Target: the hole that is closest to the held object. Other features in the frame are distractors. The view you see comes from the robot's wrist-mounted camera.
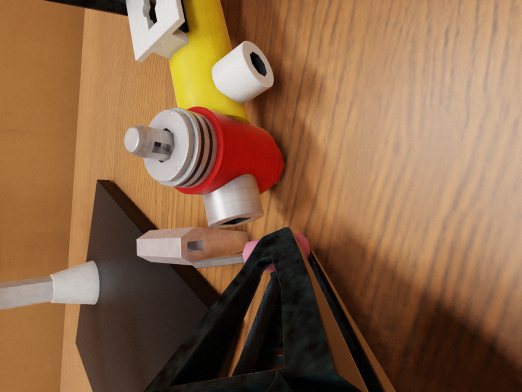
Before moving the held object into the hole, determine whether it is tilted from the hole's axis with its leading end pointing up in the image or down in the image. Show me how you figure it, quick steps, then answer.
Leading end at (193, 264)
30 mm back along its center line: (238, 258)
If it were straight, that would be at (232, 268)
The difference has a component of 9.7 px up in the image
At about 2.53 px/mm, that's 9.7 / 2.53 = 3.8 mm
Its back end leans asin(3.8 / 30) = 7° that way, so its leading end points down in the image
Answer: down
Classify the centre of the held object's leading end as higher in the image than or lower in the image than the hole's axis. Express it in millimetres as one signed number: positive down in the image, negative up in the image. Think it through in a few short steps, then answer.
Leading end at (193, 264), hole at (195, 246)
Gap along the axis ≈ 0.2 mm
Pushed straight in, it lands at (192, 264)
Its miss has a component of 18.9 px down in the image
Scale that way ≈ 2.17 px/mm
Offset = 18.9 / 2.17 = 8.7 mm
Answer: 8.7
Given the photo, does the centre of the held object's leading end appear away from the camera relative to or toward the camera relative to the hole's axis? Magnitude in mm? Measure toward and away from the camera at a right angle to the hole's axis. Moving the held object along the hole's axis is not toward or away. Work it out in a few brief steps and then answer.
Leading end at (193, 264), hole at (195, 246)
Gap along the axis ≈ 0.2 mm
Pushed straight in, it lands at (192, 264)
Its miss has a component of 1.3 px toward the camera
Scale that way ≈ 1.86 px/mm
Offset = 1.3 / 1.86 = 0.7 mm
Answer: 0.7 mm toward
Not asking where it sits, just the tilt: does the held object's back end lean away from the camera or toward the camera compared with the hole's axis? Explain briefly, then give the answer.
If it were straight, the held object would be seen about 31° from end-on
It's seen about 37° from end-on
Its back end leans 37 - 31 = 6° away from the camera, so its leading end points toward the camera
Answer: away
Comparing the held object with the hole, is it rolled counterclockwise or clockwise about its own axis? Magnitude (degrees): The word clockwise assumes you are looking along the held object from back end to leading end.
8° counterclockwise
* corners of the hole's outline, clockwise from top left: (187, 241), (203, 240), (203, 250), (187, 252)
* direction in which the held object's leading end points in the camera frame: [-0.75, 0.22, 0.63]
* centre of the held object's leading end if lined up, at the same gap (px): (195, 246)
